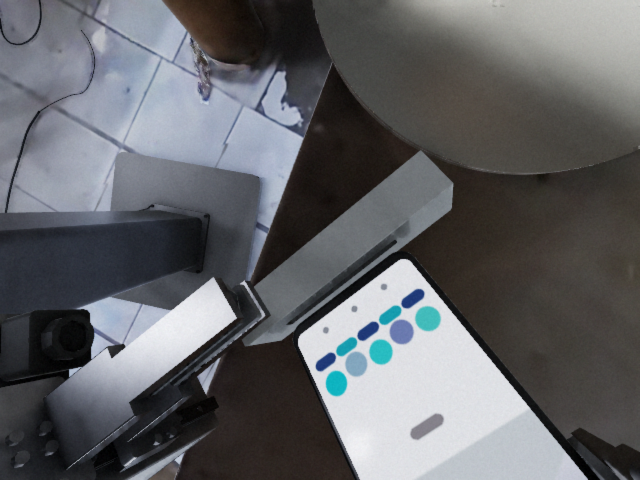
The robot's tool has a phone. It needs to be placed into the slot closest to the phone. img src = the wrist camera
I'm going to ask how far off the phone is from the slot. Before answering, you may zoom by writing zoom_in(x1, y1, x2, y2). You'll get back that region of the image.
zoom_in(170, 140, 510, 480)
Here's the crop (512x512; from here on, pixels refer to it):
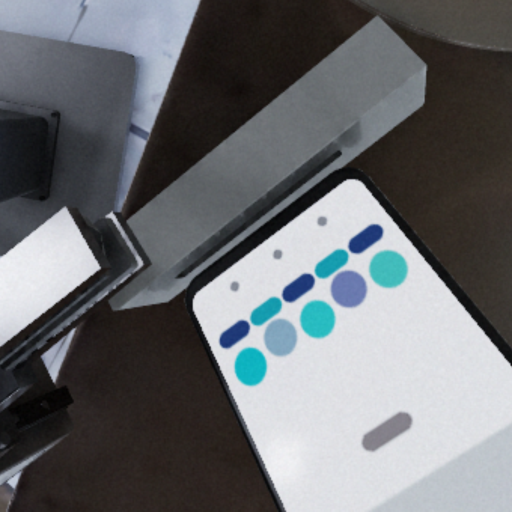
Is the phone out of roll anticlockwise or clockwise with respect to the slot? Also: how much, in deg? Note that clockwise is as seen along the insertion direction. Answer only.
0°
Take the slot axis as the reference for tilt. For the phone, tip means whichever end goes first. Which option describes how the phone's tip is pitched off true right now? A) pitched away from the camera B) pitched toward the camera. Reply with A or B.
A
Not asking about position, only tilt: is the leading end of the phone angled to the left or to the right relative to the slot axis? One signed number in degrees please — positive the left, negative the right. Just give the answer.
-3
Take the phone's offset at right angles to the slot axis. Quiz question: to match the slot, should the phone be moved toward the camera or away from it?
Away from it
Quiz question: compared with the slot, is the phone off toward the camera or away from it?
Toward it
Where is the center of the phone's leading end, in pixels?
[265, 227]
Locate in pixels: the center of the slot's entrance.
[257, 216]
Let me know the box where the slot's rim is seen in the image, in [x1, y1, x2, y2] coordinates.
[175, 150, 341, 277]
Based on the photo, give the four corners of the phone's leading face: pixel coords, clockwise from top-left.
[184, 282], [341, 163], [347, 171], [196, 285]
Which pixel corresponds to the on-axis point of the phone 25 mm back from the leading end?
[302, 288]
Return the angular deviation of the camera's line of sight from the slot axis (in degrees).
77°
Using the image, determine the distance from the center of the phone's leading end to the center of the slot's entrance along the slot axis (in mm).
7.3 mm
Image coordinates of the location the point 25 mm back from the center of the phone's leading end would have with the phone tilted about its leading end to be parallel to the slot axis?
[308, 288]
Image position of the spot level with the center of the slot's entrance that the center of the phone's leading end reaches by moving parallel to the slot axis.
[253, 210]
